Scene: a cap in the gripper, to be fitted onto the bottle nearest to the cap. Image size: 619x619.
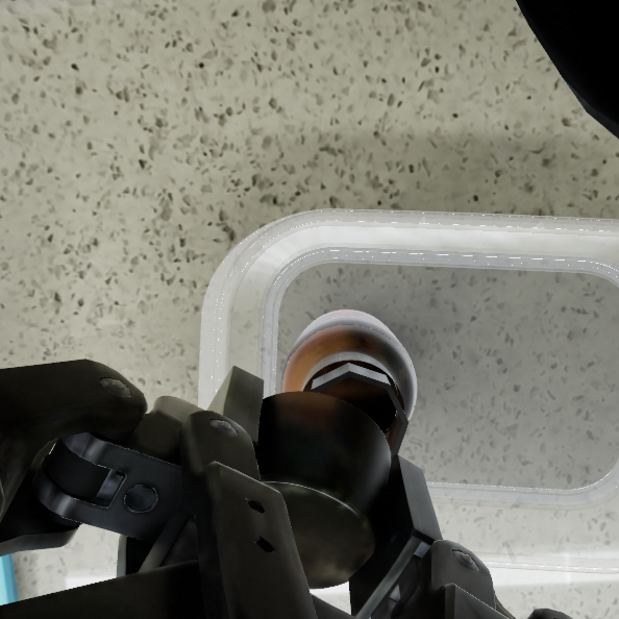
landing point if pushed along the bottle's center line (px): (317, 420)

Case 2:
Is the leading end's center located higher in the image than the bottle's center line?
yes

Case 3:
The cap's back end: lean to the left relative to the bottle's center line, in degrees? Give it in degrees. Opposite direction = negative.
10

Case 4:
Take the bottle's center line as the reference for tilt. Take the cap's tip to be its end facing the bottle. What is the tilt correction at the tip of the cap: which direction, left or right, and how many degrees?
Left, 10°

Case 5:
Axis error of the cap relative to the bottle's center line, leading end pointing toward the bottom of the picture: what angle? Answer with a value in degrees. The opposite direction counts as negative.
-33
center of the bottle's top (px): (352, 426)
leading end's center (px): (312, 449)
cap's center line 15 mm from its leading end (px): (298, 501)
